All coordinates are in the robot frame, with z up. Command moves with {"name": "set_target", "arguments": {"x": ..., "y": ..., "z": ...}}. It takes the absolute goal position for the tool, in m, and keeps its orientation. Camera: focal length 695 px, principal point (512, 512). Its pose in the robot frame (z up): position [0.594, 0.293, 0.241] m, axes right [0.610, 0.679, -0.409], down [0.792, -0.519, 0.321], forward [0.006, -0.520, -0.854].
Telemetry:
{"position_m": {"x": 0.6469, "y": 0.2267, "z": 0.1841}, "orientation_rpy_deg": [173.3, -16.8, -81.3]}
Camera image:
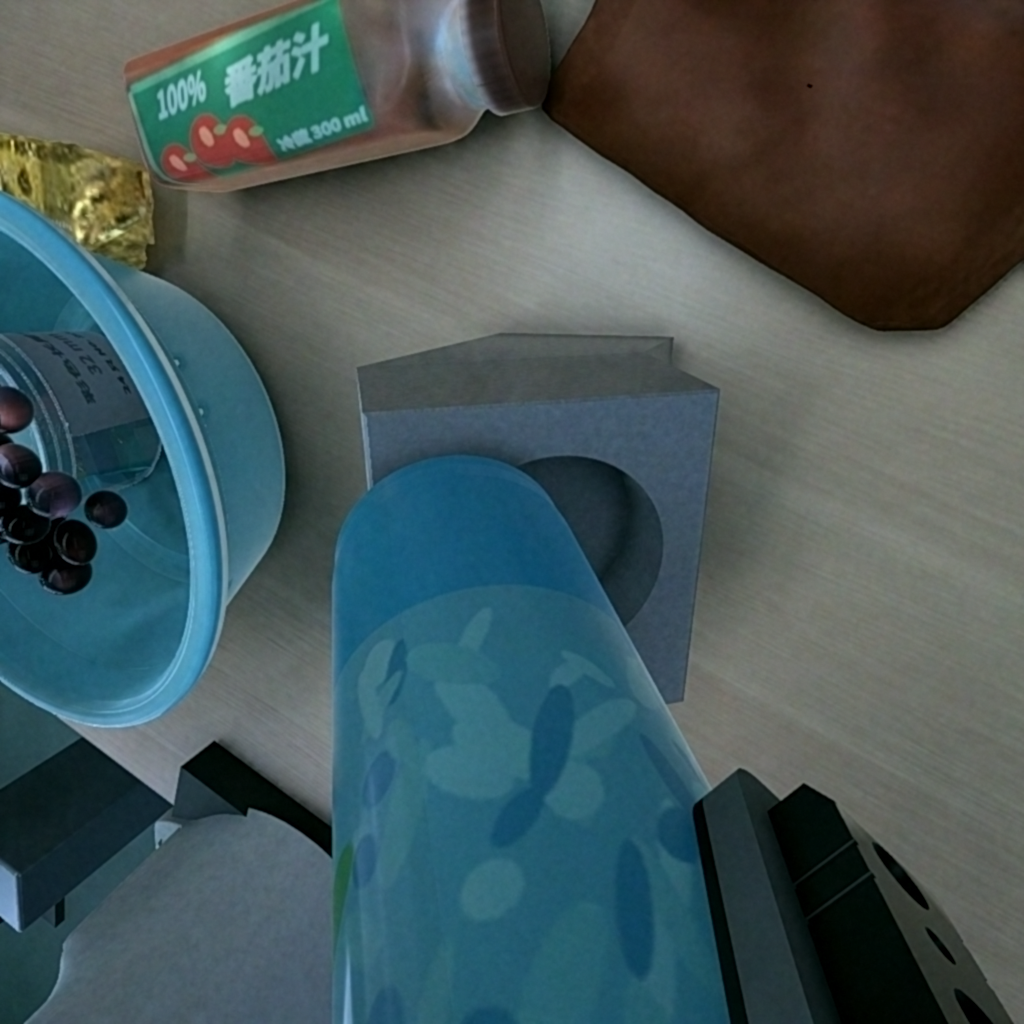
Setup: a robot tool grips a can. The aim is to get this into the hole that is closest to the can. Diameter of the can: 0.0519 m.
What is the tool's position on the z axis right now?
0.1841 m
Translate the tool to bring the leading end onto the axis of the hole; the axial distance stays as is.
{"name": "set_target", "arguments": {"x": 0.6658, "y": 0.2366, "z": 0.1684}}
